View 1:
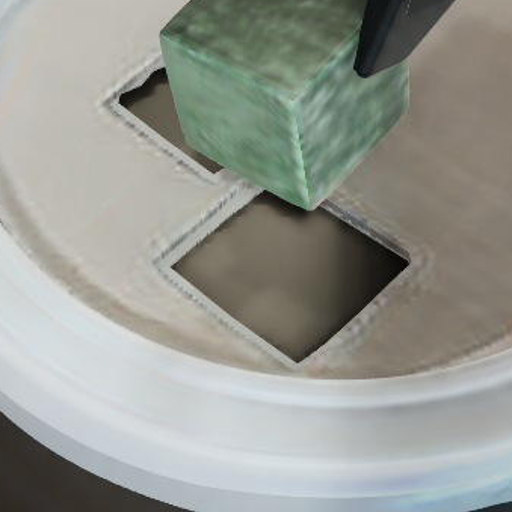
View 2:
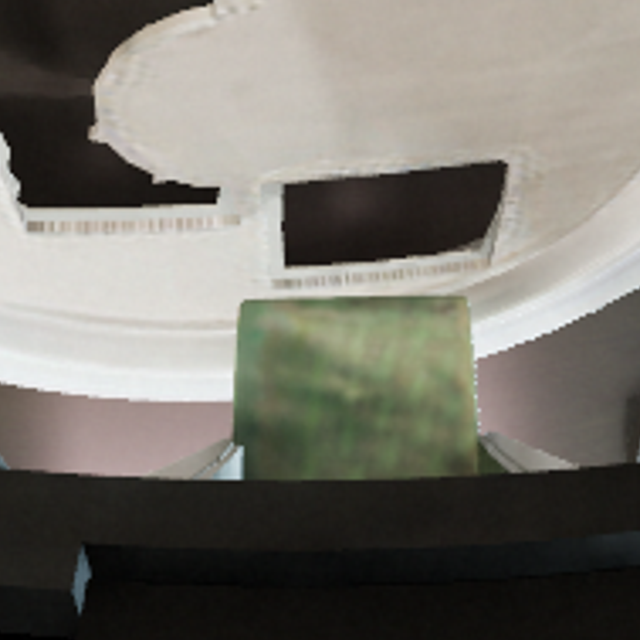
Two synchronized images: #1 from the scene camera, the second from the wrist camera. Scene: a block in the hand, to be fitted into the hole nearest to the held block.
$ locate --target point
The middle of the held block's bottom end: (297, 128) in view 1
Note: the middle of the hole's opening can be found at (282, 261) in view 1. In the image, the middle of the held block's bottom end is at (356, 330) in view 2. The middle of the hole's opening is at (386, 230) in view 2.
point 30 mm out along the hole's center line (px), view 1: (285, 157)
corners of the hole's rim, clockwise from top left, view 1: (148, 265), (268, 160), (417, 257), (297, 374)
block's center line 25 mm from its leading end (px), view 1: (281, 28)
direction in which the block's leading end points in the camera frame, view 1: [0.19, 0.56, 0.81]
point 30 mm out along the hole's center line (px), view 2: (413, 407)
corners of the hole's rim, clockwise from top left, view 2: (260, 184), (513, 157), (494, 267), (273, 291)
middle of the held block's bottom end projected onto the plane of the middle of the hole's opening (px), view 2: (339, 196)
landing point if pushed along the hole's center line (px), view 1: (294, 205)

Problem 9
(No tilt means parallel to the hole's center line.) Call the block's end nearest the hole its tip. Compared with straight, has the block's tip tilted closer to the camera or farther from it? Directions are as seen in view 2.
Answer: Closer to the camera.

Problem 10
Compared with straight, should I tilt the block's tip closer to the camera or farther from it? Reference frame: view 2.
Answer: Farther from the camera.

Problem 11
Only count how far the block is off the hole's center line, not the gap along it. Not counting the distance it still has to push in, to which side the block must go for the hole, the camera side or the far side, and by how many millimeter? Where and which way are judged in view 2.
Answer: To the far side, 12.3 mm.

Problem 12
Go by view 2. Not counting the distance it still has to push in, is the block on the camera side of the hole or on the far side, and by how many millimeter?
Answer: On the camera side, 12.3 mm.

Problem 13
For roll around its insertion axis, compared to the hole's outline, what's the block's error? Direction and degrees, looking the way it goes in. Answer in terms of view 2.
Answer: Counterclockwise 2°

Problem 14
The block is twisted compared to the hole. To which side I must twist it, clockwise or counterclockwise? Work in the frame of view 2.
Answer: Clockwise

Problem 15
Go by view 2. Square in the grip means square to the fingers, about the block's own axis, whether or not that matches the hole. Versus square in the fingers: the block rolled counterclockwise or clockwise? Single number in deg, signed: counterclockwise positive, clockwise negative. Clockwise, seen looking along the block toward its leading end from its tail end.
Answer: 1
